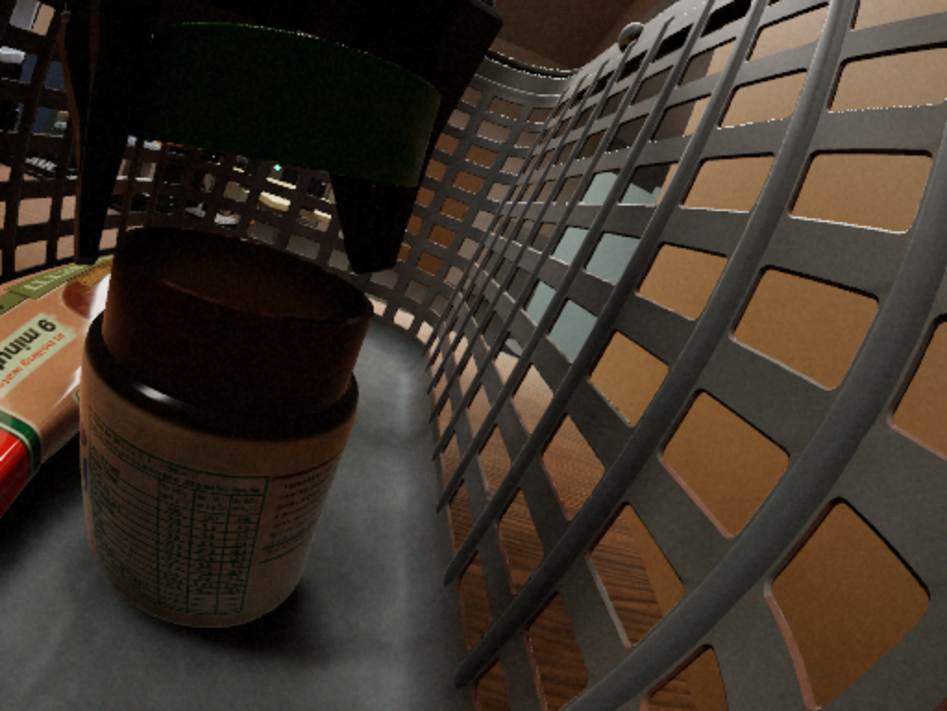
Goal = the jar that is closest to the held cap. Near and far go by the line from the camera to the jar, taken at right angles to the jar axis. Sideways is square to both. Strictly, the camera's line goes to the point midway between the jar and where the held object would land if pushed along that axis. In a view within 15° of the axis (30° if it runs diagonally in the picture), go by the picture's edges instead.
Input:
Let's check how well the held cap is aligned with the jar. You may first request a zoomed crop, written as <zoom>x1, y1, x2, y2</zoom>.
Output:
<zoom>0, 0, 570, 570</zoom>
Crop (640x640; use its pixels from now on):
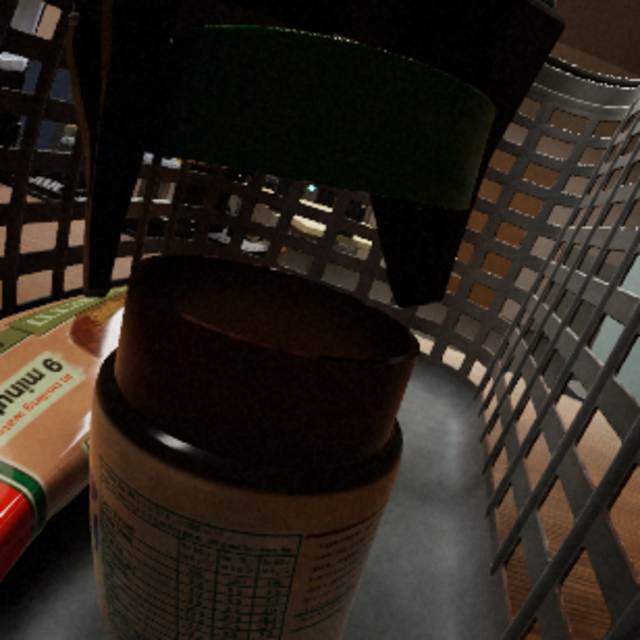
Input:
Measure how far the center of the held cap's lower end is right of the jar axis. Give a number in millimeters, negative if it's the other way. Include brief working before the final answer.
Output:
Leading end at [306, 172], jar at [278, 299]
Gap along the axis ≈ 24.3 mm
Pushed straight on, it lands at [266, 288]
Its miss has a component of 14.4 px left
Scale that way ≈ 4.9 px/mm
Offset = 14.4 / 4.9 = 2.9 mm
So: -2.9
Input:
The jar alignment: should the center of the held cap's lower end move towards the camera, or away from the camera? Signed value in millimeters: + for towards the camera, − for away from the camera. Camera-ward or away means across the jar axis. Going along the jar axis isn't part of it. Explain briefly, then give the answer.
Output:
Leading end at [306, 172], jar at [278, 299]
Gap along the axis ≈ 24.3 mm
Pushed straight on, it lands at [266, 288]
Its miss has a component of 6.8 px away from the camera
Scale that way ≈ 1.16 px/mm
Offset = 6.8 / 1.16 = 5.9 mm
So: +5.9
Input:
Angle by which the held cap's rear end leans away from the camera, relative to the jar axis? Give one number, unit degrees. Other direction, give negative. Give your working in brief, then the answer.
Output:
Leading end at [306, 172]
20 mm back along its center line: [334, 74]
If it were straight, that would be at [346, 78]
The difference has a component of 0.9 px towards the camera
At about 0.95 px/mm, that's 0.9 / 0.95 = 0.9 mm
Its rear end leans asin(0.9 / 20) = 3° that way, so its leading end points away from the camera
So: -3
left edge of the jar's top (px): [137, 260]
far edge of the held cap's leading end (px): [309, 167]
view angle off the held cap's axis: 87°
